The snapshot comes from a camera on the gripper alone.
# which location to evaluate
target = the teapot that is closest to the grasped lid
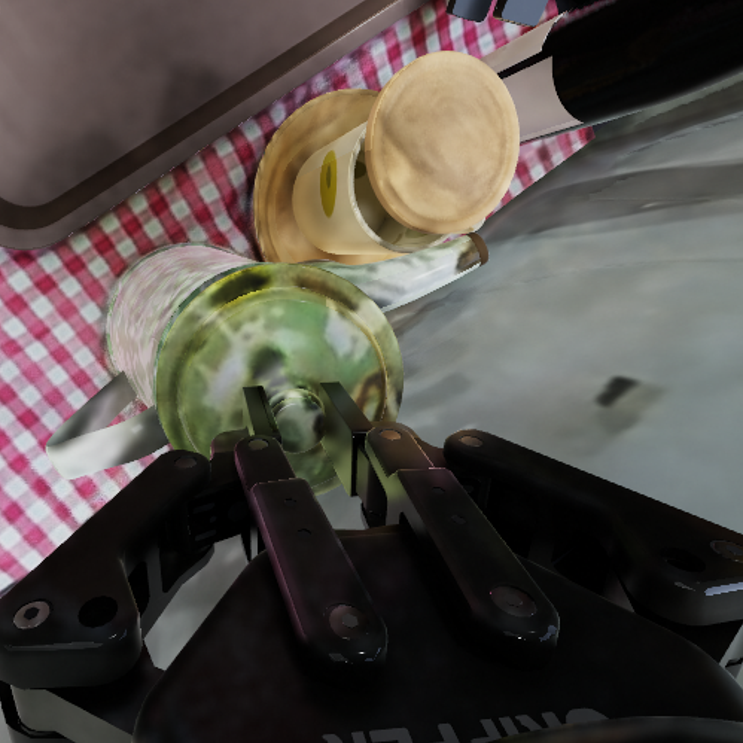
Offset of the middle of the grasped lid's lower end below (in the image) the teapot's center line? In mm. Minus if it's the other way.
-0.3
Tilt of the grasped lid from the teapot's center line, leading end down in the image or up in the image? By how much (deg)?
7 degrees up
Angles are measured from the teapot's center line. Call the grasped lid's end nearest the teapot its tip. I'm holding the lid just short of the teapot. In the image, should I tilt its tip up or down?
Down
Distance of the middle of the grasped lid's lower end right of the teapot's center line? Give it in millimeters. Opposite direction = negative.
-0.1
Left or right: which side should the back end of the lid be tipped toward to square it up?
Right
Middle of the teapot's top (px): (267, 381)
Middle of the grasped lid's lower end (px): (280, 389)
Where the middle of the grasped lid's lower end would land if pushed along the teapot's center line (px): (267, 381)
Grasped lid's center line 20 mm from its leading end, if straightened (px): (300, 403)
